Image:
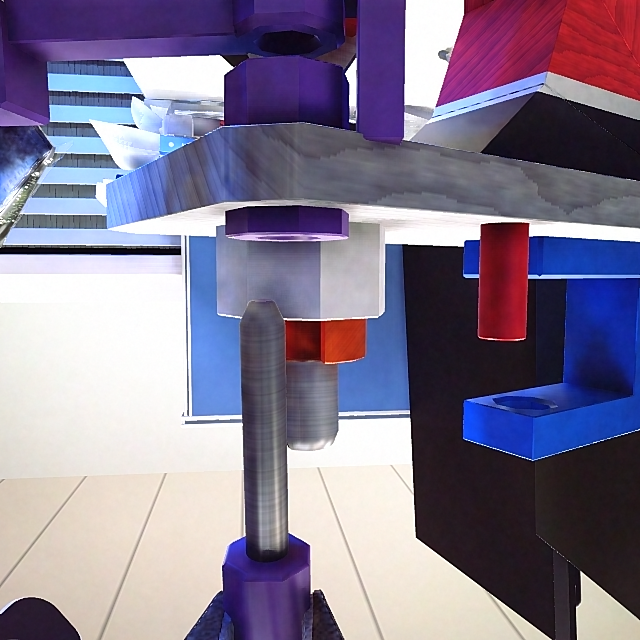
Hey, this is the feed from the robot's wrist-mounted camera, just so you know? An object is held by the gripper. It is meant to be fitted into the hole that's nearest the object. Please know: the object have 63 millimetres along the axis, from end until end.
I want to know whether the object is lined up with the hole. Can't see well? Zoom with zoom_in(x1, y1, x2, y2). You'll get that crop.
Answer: zoom_in(70, 160, 460, 550)
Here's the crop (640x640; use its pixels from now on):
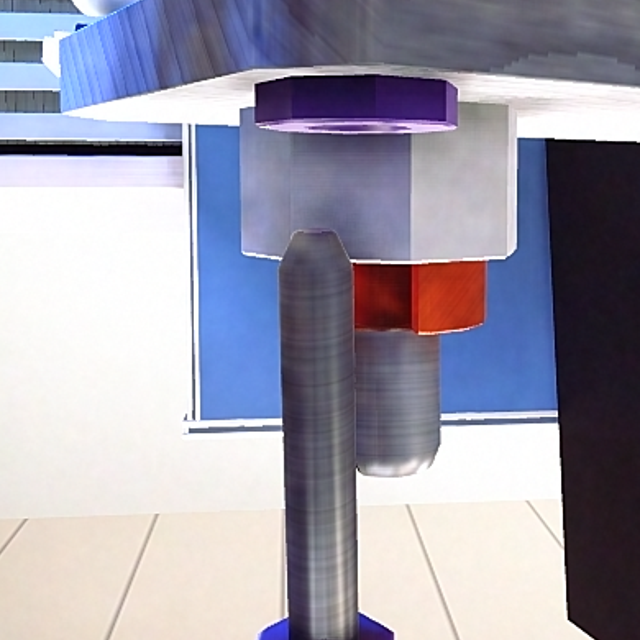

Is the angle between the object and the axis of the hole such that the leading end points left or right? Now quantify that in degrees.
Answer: Left, 1°

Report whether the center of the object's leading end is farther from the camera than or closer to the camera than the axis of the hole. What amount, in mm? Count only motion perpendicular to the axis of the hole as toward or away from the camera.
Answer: Unclear from this view: probably between 7.0 mm closer and 3.0 mm farther. A closer look or another angle would help.

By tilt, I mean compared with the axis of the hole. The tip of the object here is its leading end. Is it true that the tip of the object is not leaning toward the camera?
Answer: No

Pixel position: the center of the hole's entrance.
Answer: (358, 128)

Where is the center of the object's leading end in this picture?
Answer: (314, 230)

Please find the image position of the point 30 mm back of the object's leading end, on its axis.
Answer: (321, 534)

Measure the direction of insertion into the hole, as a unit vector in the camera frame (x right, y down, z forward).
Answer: [0.00, -1.00, -0.08]

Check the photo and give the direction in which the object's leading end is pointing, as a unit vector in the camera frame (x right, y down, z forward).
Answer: [0.00, -0.99, -0.17]

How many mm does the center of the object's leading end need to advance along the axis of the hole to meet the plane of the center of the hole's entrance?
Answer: 9.6 mm

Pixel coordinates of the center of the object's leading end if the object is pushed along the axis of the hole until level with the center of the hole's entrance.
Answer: (314, 125)
